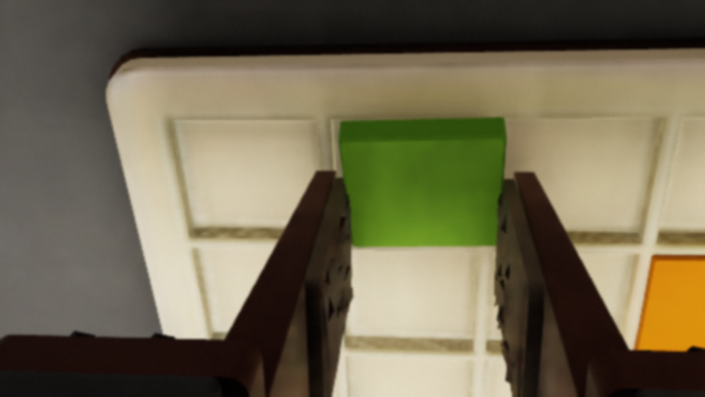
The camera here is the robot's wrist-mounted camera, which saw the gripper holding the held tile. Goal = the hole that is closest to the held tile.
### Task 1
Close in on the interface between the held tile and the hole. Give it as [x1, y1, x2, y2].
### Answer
[300, 0, 670, 370]
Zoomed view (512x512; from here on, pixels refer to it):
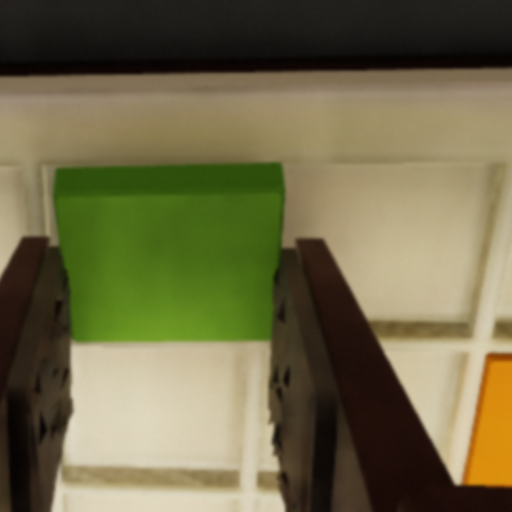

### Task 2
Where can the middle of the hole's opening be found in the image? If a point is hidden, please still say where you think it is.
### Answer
x=149, y=253

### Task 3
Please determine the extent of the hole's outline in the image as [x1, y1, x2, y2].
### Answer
[40, 160, 260, 338]

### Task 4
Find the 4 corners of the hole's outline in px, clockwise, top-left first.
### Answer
x=40, y=160, x=260, y=163, x=249, y=338, x=51, y=332

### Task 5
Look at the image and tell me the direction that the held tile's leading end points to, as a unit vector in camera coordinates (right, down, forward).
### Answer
[0.06, -0.72, 0.69]

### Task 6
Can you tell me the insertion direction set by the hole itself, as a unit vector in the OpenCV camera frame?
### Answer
[0.10, -0.57, 0.82]

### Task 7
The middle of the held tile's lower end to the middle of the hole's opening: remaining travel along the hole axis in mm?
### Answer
5.1 mm

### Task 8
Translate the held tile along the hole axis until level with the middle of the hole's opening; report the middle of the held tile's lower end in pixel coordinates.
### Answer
x=171, y=223

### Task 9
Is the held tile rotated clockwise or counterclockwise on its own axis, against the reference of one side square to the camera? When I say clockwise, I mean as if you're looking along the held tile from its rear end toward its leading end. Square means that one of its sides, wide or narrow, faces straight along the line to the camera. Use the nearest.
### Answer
counterclockwise

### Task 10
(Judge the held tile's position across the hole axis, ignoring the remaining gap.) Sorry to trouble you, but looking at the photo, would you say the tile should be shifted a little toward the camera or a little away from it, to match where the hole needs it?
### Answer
away

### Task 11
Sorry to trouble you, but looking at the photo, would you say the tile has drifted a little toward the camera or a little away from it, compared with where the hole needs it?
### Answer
toward

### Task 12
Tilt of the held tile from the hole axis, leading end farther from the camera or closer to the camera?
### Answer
closer

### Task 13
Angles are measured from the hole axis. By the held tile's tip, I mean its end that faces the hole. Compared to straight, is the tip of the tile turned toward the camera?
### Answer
Yes

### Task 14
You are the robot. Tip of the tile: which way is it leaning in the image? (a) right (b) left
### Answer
b

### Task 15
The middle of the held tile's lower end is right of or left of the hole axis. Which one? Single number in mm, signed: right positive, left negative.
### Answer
2.6

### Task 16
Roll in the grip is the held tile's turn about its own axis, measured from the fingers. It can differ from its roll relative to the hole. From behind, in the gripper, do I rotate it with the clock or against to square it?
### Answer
with

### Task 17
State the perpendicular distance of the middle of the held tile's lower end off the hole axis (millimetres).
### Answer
5.3
